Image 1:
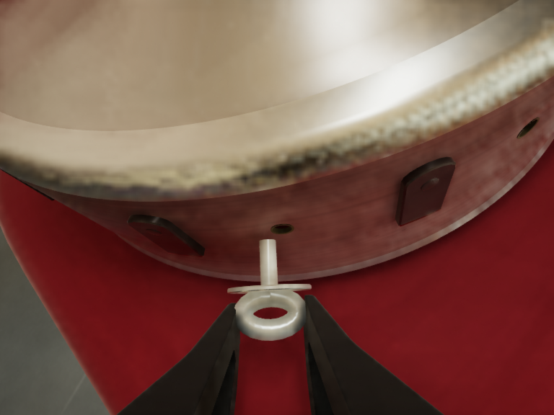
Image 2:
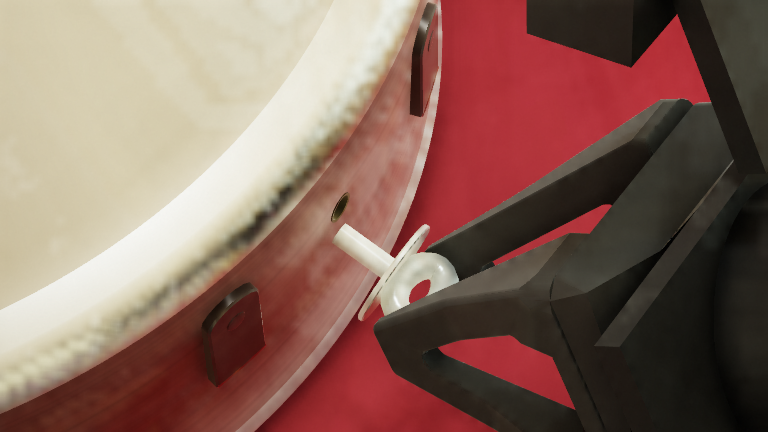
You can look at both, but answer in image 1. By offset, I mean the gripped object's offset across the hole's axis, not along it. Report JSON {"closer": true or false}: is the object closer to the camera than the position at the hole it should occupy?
{"closer": false}
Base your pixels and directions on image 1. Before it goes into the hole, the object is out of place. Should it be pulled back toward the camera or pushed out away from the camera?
Pulled back
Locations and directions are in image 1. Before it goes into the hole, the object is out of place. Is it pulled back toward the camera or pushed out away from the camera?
Pushed out
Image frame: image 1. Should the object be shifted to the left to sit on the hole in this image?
No
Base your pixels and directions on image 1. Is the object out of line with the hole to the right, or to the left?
left
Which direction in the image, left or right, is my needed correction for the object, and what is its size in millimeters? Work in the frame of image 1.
Right, 5.3 mm
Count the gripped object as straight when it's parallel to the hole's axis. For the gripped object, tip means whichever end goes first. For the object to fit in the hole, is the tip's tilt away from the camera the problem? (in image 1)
No
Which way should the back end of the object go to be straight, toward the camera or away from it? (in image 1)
Toward the camera, by 12°.
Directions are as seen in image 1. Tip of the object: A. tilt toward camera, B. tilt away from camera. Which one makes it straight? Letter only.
B
